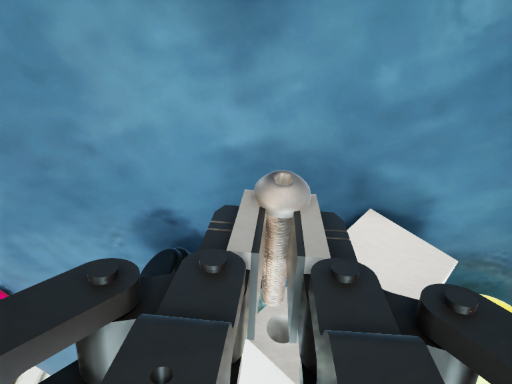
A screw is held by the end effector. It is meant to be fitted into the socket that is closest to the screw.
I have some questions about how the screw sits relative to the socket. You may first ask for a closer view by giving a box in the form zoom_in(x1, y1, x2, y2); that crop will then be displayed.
zoom_in(150, 210, 320, 380)
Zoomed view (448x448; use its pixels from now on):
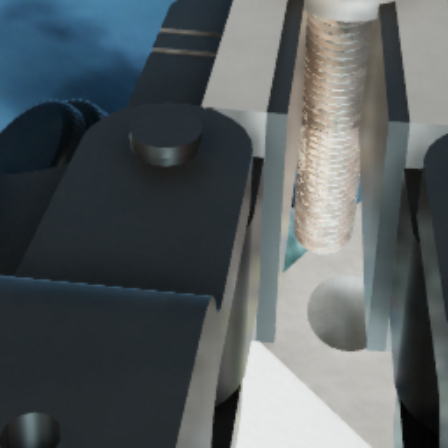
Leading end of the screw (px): (322, 231)
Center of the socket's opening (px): (347, 312)
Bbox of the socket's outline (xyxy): [307, 275, 388, 351]
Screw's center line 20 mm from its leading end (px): (331, 138)
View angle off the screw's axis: 32°
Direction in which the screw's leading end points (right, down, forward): [-0.02, 0.73, 0.69]
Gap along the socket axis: 23.8 mm
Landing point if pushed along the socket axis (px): (313, 319)
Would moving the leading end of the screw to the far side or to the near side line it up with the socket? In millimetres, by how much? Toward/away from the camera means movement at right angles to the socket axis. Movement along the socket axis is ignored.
2.0 mm to the far side
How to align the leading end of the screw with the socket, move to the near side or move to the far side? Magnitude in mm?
2.0 mm to the far side
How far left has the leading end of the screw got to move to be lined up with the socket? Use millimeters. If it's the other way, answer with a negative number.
-4.9
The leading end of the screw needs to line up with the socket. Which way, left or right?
Right
